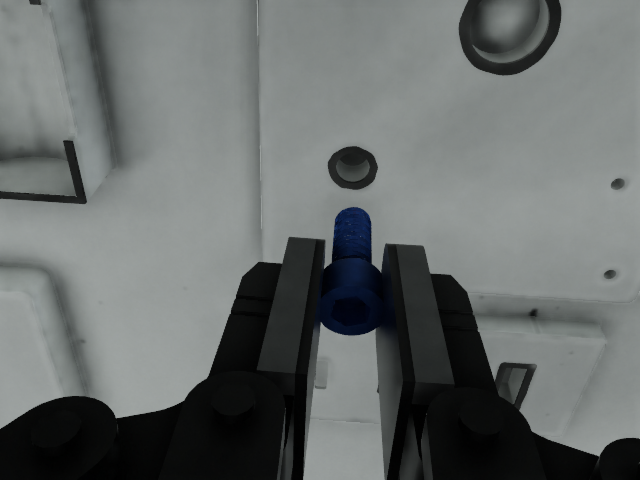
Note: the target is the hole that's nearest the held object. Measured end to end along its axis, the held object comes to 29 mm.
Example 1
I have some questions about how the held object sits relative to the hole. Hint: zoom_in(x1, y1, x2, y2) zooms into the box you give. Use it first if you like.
zoom_in(240, 100, 500, 360)
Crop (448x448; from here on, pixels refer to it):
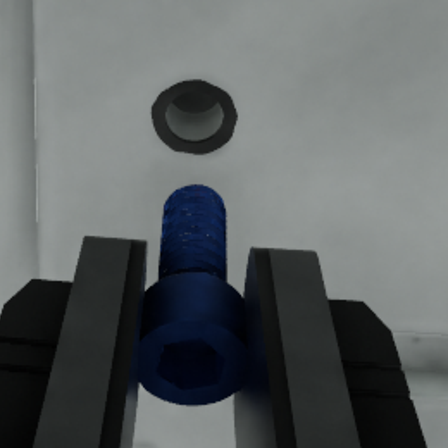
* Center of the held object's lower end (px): (194, 210)
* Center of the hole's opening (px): (194, 118)
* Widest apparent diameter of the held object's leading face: 63 px
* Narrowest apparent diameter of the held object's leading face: 51 px
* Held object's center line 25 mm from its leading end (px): (192, 342)
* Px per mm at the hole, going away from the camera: 5.9
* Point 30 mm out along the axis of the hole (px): (192, 229)
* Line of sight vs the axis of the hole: 28 degrees
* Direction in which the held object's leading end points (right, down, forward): [0.06, -0.60, 0.80]
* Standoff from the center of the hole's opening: 25.9 mm
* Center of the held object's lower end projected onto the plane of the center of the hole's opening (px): (195, 116)
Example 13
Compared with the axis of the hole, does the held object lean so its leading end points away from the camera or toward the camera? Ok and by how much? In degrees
Toward, 2 degrees
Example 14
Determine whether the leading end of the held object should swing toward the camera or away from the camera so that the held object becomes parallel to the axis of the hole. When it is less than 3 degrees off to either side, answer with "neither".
neither
